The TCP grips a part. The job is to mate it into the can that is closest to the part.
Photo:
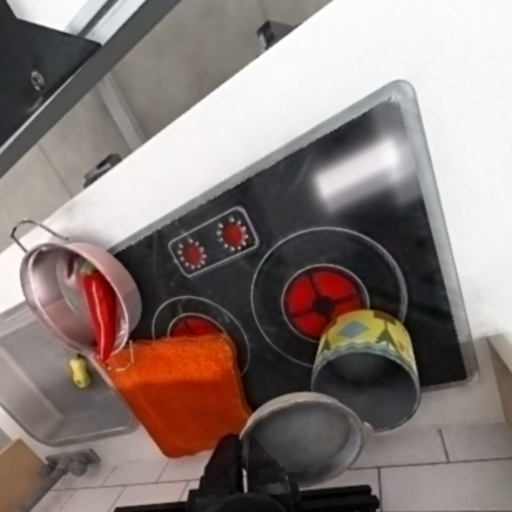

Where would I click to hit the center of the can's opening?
[362, 394]
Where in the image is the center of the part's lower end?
[298, 434]
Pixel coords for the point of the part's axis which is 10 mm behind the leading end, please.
[301, 449]
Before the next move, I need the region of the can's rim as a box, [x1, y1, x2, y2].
[313, 352, 416, 430]
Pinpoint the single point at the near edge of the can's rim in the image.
[370, 352]
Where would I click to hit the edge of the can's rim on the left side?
[312, 385]
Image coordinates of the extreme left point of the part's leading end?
[243, 437]
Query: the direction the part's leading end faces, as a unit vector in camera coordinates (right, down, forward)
[-0.08, -0.51, 0.86]
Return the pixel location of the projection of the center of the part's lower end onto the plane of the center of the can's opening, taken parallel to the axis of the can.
[309, 389]
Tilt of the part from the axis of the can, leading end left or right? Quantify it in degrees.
left, 21°
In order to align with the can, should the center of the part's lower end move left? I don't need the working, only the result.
no
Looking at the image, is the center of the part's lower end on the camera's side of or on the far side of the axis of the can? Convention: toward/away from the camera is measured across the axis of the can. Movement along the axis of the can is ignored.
far side
